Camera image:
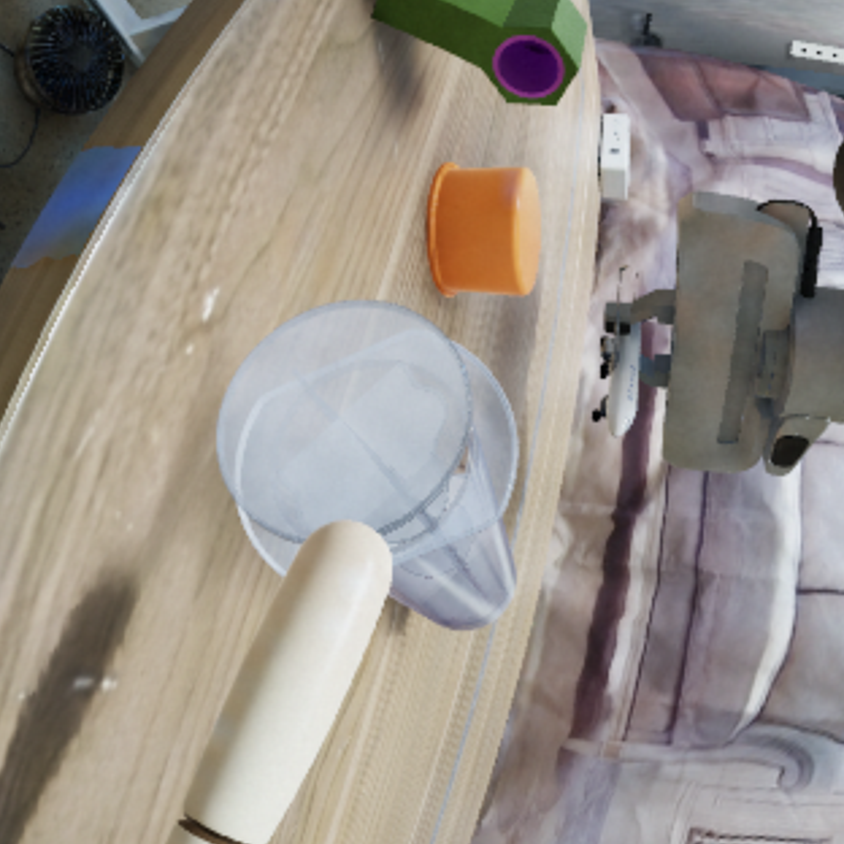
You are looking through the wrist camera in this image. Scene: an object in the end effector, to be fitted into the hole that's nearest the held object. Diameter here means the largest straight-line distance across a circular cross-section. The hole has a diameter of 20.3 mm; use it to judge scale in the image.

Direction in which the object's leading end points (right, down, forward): [0.39, -0.79, 0.48]
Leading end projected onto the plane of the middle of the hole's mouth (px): [525, 75]

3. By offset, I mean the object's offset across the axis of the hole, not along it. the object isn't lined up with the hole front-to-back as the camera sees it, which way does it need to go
forward, toward the camera
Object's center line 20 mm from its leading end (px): [314, 633]
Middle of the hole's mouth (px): [528, 67]

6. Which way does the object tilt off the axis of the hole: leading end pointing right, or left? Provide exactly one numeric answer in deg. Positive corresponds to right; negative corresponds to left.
3
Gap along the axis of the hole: 165.2 mm
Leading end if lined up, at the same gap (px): [365, 521]
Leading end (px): [362, 527]
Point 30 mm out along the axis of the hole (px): [514, 107]
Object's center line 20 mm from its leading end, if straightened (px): [320, 636]
